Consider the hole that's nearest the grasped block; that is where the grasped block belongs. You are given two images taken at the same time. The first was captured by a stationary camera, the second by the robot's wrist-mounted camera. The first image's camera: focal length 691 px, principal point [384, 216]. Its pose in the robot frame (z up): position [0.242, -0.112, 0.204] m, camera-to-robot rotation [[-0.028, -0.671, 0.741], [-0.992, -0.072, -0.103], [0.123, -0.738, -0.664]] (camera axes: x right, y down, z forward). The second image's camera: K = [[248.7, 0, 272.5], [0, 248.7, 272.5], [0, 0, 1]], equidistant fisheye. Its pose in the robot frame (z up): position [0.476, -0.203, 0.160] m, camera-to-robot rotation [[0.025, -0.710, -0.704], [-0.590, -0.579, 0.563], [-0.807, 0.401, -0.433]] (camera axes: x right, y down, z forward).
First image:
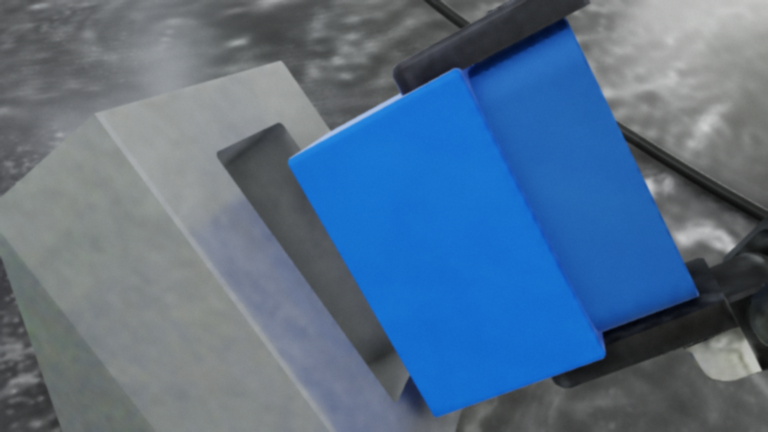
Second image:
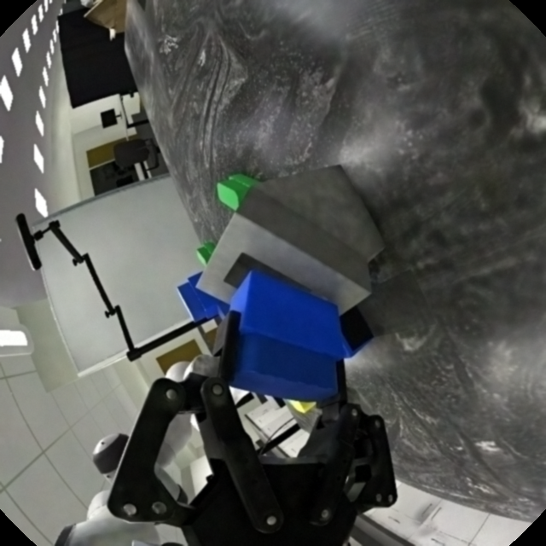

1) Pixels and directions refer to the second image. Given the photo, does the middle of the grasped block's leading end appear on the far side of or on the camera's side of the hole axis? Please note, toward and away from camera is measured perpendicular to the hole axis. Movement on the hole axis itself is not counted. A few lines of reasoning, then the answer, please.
The second image: leading end at [285, 302], hole at [274, 290]
The first image: leading end at [380, 267], hole at [334, 253]
Let g be the gap along the axis, d the offset away from the second image's camera, and s the offset to the right in the second image
s ≈ 8.4 mm
In the second image it looks 6.2 mm out along the axis: 0.76 g + 0.65 d - 0.02 s = 6.2
In the first image it looks 7.2 mm out along the axis: 0.87 g - 0.42 d + 0.25 s = 7.2
Solving: g = 6.8 mm, d = 1.9 mm
Final answer: far side
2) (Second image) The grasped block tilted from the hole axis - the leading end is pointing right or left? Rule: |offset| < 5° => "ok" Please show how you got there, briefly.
Leading end at [285, 302]
50 mm back along its center line: [283, 375]
If it were straight, that would be at [271, 374]
The difference has a component of 11.7 px right
At about 1.88 px/mm, that's 11.7 / 1.88 = 6.2 mm
Its back end leans asin(6.2 / 50) = 7° that way, so its leading end points left
Final answer: left
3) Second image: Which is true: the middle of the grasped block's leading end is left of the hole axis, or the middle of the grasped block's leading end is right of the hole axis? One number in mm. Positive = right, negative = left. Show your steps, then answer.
Leading end at [285, 302], hole at [274, 290]
Gap along the axis ≈ 6.8 mm
Pushed straight in, it lands at [286, 294]
Its miss has a component of 12.7 px right
Scale that way ≈ 1.51 px/mm
Offset = 12.7 / 1.51 = 8.4 mm
Final answer: +8.4
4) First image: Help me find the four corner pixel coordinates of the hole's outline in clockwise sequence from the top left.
[214, 153], [280, 121], [429, 332], [395, 405]
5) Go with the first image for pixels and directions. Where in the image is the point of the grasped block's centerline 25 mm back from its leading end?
[479, 222]
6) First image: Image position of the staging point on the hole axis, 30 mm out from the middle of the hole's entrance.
[441, 187]
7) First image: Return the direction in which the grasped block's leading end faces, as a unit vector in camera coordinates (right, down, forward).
[-0.85, 0.41, 0.34]
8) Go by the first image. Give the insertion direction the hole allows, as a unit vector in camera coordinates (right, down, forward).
[-0.78, 0.48, 0.41]
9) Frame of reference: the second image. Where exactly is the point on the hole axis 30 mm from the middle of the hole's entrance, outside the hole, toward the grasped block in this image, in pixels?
[266, 328]
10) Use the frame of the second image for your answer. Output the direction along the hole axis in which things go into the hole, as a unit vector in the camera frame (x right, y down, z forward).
[0.17, -0.69, 0.70]
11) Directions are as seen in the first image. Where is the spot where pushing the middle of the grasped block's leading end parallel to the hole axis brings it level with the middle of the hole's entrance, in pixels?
[357, 280]
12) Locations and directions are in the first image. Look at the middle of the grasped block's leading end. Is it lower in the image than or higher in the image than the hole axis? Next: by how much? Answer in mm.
8.1 mm lower
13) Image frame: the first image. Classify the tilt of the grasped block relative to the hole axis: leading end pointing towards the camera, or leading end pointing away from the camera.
towards
